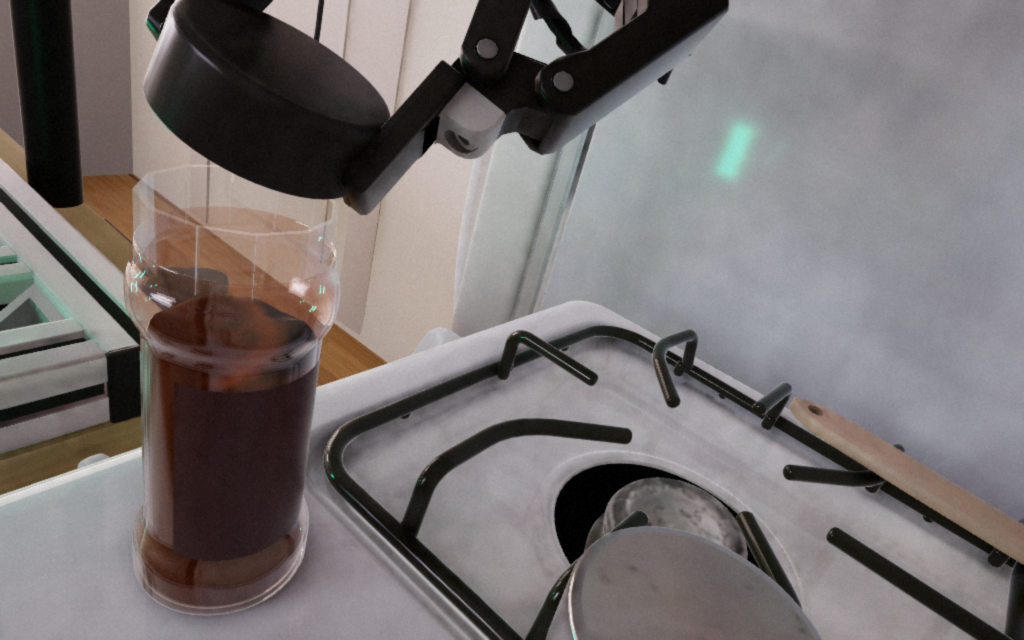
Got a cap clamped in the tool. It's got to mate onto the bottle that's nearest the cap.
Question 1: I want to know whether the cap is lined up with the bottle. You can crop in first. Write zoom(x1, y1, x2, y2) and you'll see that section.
zoom(120, 0, 500, 380)
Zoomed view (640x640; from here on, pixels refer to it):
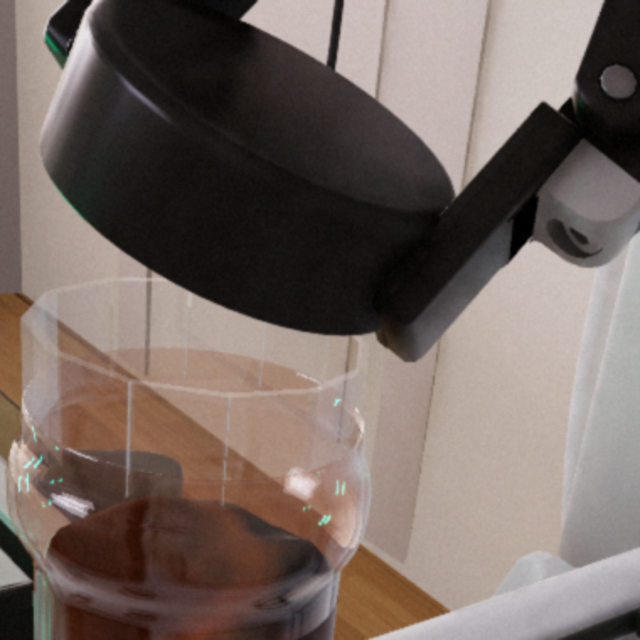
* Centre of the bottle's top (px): (207, 331)
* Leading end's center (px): (237, 222)
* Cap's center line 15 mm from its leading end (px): (280, 128)
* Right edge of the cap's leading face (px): (402, 294)
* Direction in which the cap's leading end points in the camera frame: [-0.55, 0.70, 0.45]
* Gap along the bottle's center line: 13 mm
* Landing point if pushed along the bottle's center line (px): (231, 312)

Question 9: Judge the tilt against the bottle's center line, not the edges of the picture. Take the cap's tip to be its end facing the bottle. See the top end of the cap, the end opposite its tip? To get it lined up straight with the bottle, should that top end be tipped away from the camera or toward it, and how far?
Away from the camera, 11 degrees.

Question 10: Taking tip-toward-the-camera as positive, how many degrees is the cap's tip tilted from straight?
-11 degrees

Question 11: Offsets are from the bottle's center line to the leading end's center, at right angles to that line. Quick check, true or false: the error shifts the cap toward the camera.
False

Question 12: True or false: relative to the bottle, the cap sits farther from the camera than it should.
True

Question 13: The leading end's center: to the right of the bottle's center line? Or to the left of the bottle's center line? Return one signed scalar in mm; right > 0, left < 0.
3

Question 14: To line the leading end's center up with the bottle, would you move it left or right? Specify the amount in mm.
Left, 3 mm

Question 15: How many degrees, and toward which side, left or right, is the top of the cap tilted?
17 degrees, right

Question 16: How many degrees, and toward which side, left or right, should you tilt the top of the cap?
17 degrees, left
